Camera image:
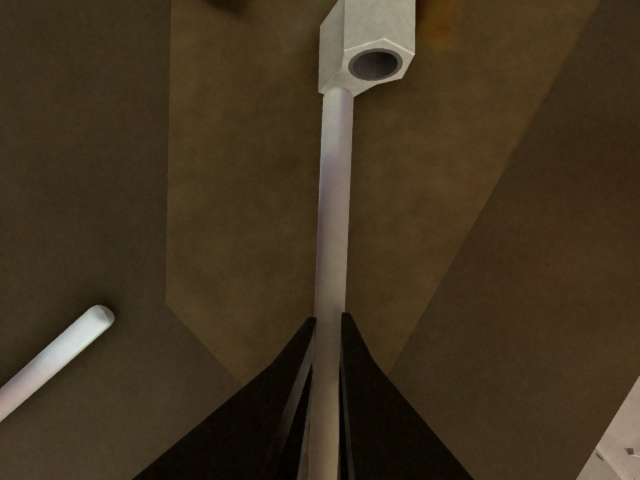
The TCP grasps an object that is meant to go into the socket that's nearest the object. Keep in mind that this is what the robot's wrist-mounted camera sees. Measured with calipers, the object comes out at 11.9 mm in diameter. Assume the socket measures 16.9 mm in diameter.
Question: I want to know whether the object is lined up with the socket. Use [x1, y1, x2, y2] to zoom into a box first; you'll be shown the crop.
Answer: [240, 0, 470, 230]
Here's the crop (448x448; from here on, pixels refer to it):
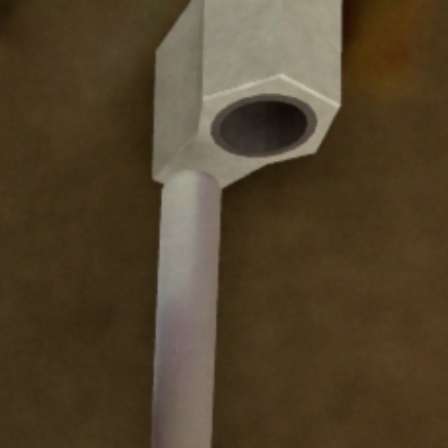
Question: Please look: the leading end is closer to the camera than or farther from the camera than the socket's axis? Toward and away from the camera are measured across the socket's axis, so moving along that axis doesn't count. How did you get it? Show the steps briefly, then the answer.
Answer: Leading end at [191, 182], socket at [263, 128]
Gap along the axis ≈ 9.1 mm
Pushed straight in, it lands at [193, 139]
Its miss has a component of 8.3 px farther from the camera
Scale that way ≈ 2.98 px/mm
Offset = 8.3 / 2.98 = 2.8 mm
Answer: Farther
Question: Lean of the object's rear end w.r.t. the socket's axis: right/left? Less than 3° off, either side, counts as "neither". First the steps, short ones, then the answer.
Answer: Leading end at [191, 182]
30 mm back along its center line: [186, 325]
If it were straight, that would be at [188, 329]
The difference has a component of 1.7 px left
At about 5.07 px/mm, that's 1.7 / 5.07 = 0.3 mm
Its rear end leans asin(0.3 / 30) = 1° that way, so its leading end points right
Answer: neither
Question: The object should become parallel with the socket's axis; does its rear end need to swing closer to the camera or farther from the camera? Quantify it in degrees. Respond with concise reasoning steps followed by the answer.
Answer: If it were straight, the object would be seen about 62° from end-on
It's seen about 57° from end-on
Its rear end leans 62 - 57 = 5° closer to the camera, so its leading end points farther from the camera
Answer: Farther, 5°
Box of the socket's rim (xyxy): [219, 100, 307, 152]
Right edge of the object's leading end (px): [220, 182]
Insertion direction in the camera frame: [0.03, -1.00, 0.06]
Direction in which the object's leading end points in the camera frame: [0.05, -0.99, 0.14]
